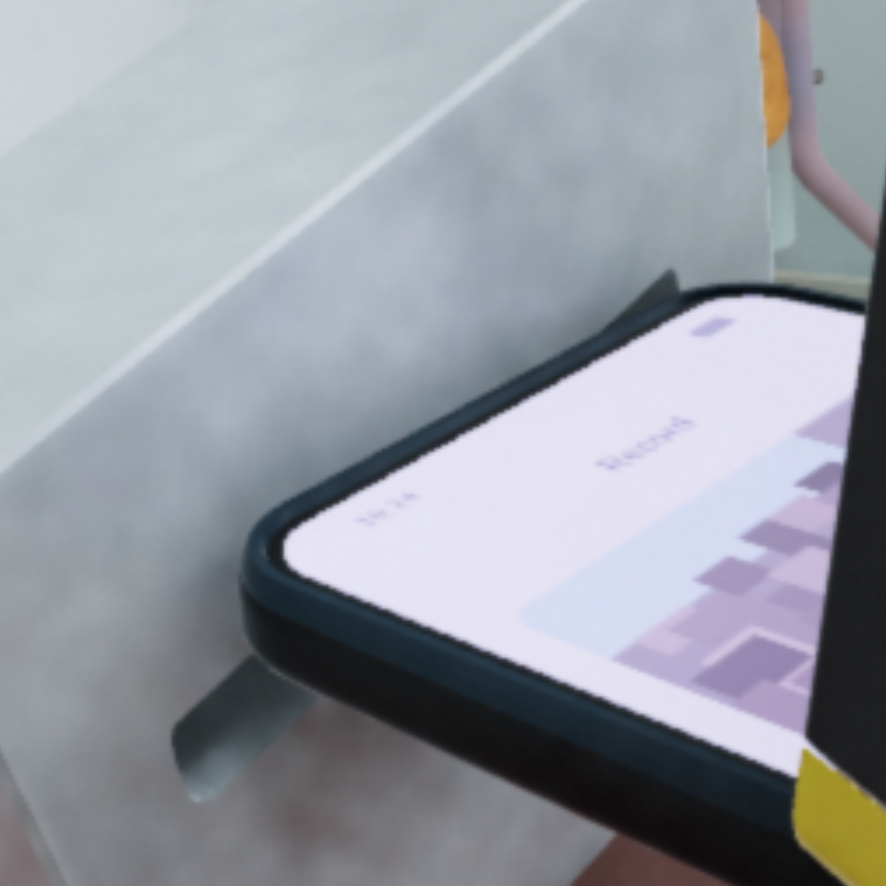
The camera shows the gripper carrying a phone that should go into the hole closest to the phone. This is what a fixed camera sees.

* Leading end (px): (477, 434)
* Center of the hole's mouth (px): (451, 521)
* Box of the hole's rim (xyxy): [164, 260, 686, 814]
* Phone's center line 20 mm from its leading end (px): (661, 490)
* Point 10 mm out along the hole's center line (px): (535, 550)
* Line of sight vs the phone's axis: 55.1°
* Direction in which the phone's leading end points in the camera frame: [-0.66, -0.36, 0.67]
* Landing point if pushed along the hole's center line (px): (462, 429)
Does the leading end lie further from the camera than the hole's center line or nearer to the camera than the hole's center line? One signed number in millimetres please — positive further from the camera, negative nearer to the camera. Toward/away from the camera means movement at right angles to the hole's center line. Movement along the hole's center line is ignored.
-3.4
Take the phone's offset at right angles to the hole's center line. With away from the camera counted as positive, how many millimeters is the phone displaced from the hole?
-3.4 mm
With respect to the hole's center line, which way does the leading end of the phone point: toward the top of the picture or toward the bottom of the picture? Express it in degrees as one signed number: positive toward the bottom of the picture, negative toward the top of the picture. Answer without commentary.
-0.4
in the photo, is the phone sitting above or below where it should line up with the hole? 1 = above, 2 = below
1
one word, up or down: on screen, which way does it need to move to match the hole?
down
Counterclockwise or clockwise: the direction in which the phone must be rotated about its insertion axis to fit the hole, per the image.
counterclockwise
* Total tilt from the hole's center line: 0.4°
